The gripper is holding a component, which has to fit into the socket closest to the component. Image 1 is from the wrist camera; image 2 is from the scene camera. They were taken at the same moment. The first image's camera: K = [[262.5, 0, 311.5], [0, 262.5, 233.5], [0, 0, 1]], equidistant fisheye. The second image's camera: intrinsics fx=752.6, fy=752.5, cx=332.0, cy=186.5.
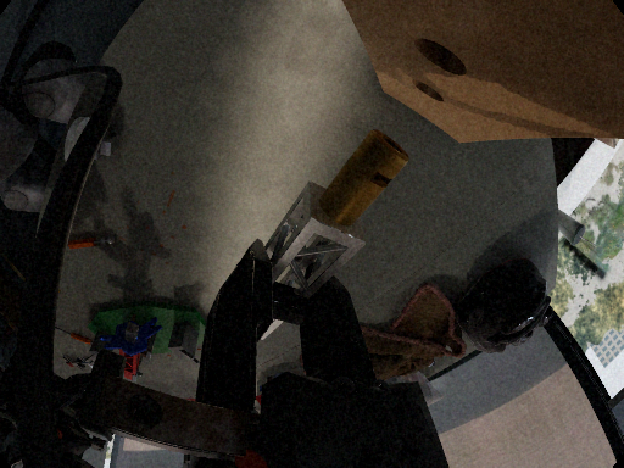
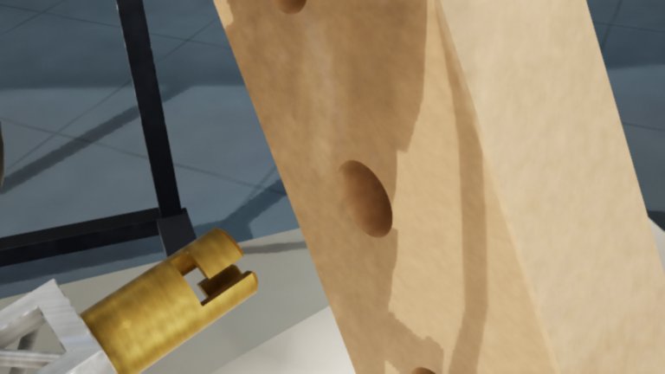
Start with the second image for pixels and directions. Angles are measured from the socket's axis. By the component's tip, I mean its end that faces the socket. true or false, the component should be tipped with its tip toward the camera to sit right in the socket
false

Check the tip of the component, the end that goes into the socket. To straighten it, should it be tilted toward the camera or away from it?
Away from it

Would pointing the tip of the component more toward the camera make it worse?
Yes

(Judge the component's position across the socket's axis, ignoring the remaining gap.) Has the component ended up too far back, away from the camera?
No

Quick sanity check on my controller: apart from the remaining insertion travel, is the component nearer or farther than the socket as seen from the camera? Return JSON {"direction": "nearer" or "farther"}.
{"direction": "nearer"}

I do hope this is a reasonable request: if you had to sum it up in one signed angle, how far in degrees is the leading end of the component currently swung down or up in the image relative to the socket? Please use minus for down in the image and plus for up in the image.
+6°

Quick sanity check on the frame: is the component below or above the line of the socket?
Above

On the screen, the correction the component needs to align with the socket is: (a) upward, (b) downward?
(b) downward
